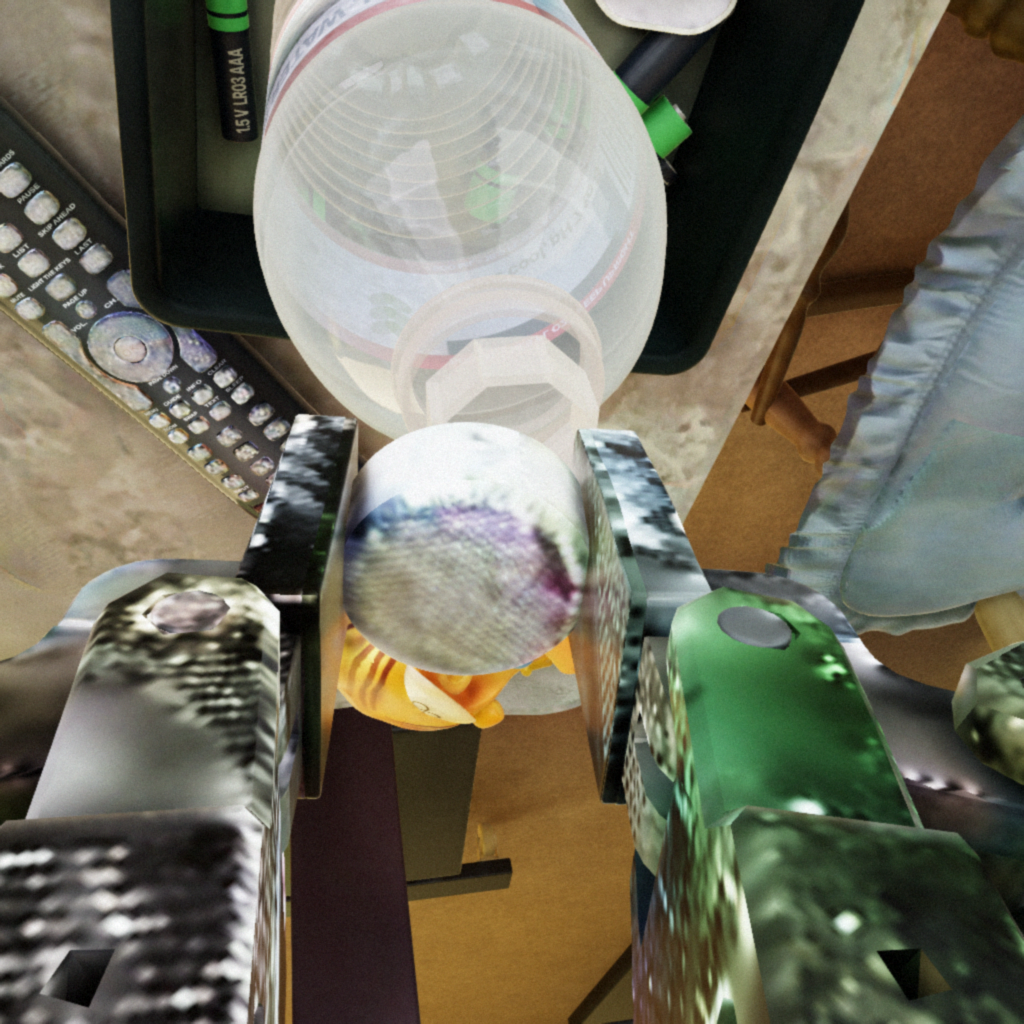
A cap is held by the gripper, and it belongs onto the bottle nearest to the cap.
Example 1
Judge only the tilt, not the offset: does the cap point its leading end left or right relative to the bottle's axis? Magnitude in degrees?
6° right
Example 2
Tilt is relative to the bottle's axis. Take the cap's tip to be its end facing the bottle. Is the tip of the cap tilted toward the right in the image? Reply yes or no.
yes
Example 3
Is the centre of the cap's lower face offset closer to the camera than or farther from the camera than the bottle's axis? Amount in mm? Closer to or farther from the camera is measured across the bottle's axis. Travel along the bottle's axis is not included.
1.6 mm closer
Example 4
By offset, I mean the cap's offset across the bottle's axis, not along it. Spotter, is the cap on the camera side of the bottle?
Yes
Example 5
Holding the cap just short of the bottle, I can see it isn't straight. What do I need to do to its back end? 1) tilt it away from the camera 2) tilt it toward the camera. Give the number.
1
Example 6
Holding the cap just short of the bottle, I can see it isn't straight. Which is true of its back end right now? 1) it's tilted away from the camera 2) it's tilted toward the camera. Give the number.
2
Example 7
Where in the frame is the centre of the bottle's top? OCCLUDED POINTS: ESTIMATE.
[515, 442]
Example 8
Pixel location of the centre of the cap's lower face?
[466, 526]
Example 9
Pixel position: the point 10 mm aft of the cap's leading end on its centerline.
[466, 586]
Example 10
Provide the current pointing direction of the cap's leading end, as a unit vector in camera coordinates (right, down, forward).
[-0.04, -0.59, 0.81]
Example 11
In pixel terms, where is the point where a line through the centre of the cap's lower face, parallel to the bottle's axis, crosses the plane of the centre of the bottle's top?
[452, 445]
